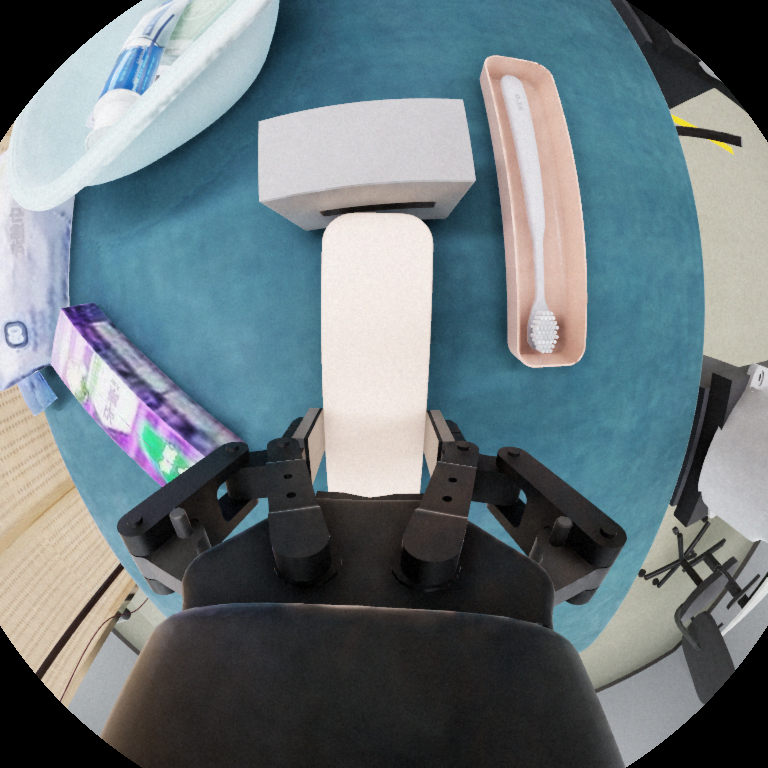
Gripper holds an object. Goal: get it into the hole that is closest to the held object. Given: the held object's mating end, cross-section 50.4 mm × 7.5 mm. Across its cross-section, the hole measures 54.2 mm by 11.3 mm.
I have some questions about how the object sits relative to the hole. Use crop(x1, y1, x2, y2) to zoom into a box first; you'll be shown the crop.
crop(160, 110, 630, 580)
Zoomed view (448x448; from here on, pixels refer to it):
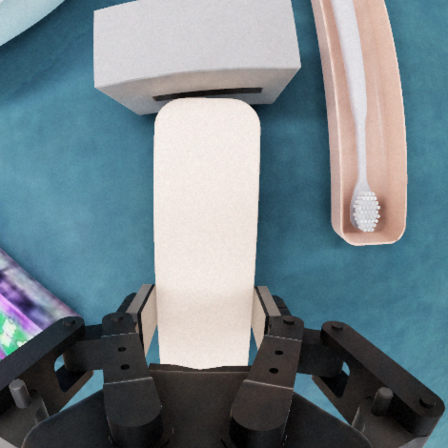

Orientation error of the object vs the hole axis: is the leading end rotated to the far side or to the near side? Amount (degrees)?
Far side, 2 degrees

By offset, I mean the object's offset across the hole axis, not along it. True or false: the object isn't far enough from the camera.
True

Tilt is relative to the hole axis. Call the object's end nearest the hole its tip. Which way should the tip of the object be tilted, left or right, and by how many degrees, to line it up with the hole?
Left, 5 degrees

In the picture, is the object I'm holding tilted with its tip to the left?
No
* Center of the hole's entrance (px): (207, 92)
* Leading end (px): (207, 99)
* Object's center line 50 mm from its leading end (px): (206, 200)
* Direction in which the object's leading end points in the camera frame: [0.02, -0.96, -0.26]
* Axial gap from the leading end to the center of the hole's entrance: 0.42 cm
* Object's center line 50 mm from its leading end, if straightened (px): (215, 199)
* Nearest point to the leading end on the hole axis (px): (208, 100)
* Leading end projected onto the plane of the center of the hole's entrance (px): (207, 91)
